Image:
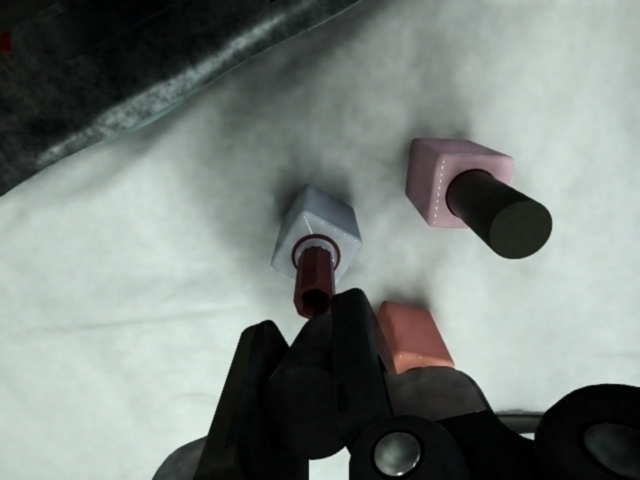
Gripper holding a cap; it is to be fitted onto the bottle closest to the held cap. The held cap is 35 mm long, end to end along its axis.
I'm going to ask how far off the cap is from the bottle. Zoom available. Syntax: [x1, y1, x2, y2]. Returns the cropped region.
[230, 210, 500, 480]
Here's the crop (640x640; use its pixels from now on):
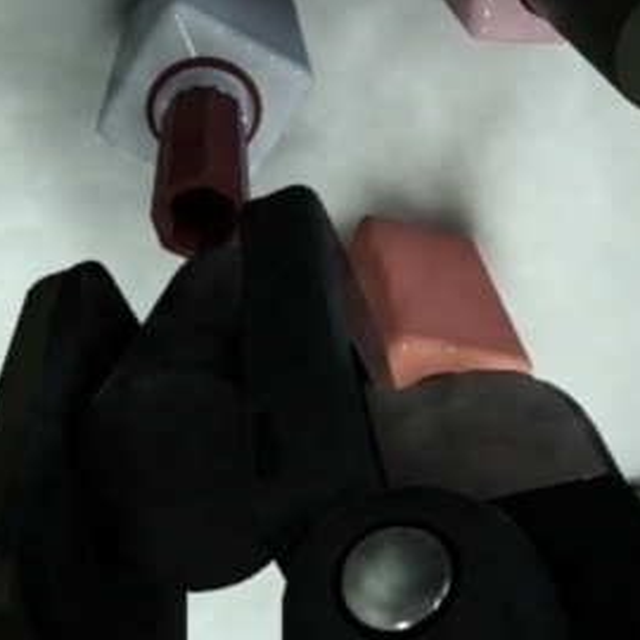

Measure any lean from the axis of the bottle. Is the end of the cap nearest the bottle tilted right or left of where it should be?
right

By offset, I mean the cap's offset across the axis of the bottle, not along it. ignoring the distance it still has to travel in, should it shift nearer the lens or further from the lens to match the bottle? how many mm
nearer the lens, 2 mm

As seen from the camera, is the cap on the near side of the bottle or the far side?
far

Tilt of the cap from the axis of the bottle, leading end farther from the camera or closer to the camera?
farther
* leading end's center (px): [238, 319]
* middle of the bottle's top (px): [200, 219]
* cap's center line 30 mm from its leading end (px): [194, 450]
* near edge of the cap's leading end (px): [241, 242]
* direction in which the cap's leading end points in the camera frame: [0.14, -0.06, 0.99]
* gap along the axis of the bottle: 17 mm
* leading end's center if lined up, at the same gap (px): [198, 303]
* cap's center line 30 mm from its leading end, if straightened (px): [247, 562]
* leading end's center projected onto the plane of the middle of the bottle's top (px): [234, 234]
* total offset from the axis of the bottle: 5 mm
